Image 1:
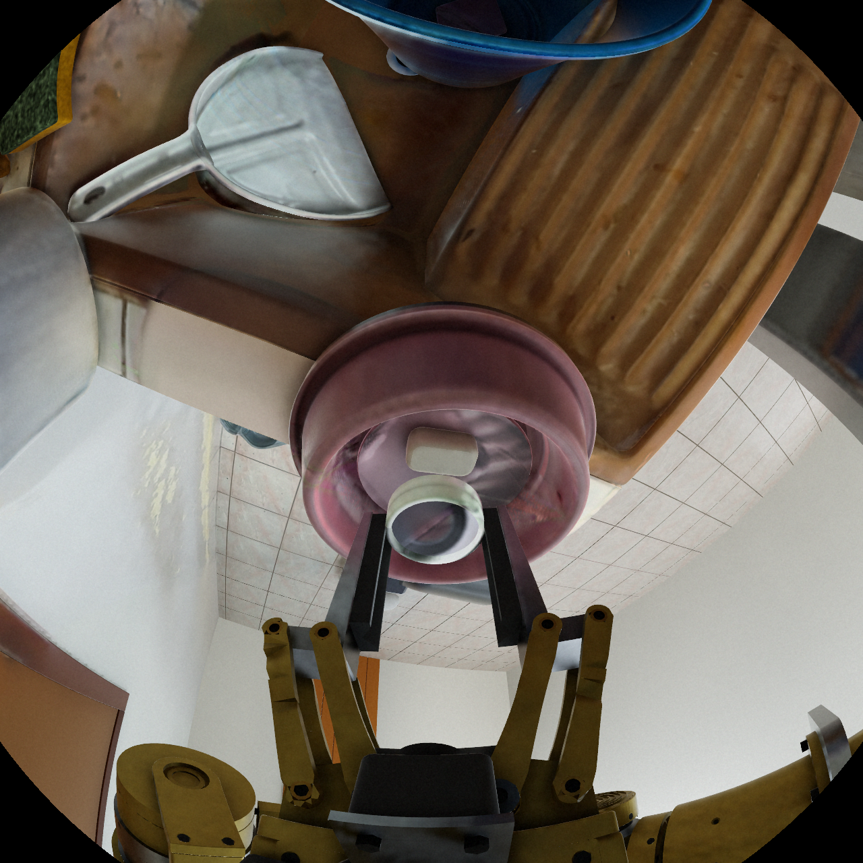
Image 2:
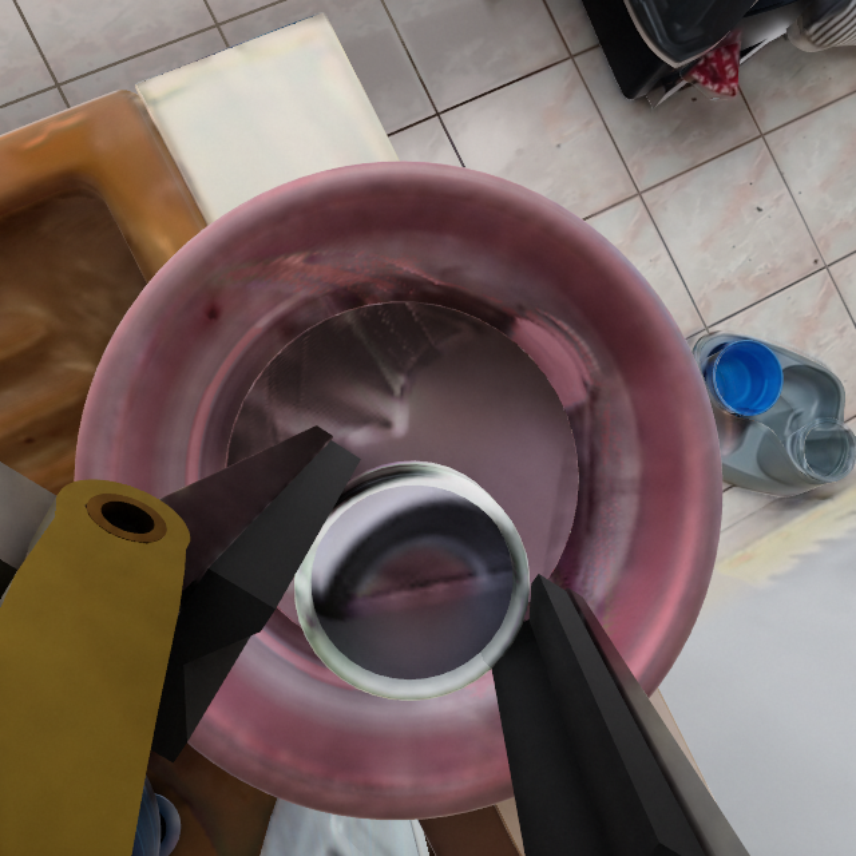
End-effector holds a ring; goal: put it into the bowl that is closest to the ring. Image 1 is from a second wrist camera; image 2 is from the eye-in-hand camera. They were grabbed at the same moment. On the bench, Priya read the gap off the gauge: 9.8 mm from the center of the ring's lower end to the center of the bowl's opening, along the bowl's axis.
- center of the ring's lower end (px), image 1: (435, 510)
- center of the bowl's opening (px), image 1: (448, 518)
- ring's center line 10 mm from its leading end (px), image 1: (435, 524)
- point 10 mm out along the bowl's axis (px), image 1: (449, 532)
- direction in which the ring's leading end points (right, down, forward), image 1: [0.00, -0.51, 0.86]
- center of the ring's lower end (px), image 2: (410, 563)
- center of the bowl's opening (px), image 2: (426, 476)
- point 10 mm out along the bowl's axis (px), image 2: (431, 477)
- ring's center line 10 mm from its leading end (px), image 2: (412, 577)
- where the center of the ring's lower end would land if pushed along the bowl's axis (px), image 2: (407, 556)
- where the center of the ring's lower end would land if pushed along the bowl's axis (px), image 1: (434, 496)
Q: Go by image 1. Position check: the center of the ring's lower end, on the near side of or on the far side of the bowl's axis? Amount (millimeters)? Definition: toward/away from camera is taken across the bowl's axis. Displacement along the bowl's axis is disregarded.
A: 19.1 mm to the near side
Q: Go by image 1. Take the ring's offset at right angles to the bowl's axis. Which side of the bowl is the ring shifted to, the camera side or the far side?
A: The camera side, 19.1 mm.
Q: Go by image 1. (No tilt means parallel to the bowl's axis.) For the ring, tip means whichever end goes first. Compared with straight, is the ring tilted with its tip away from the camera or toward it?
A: It's tilted with its tip away from the camera.
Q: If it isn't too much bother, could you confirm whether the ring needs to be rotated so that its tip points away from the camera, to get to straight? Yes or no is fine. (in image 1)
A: No
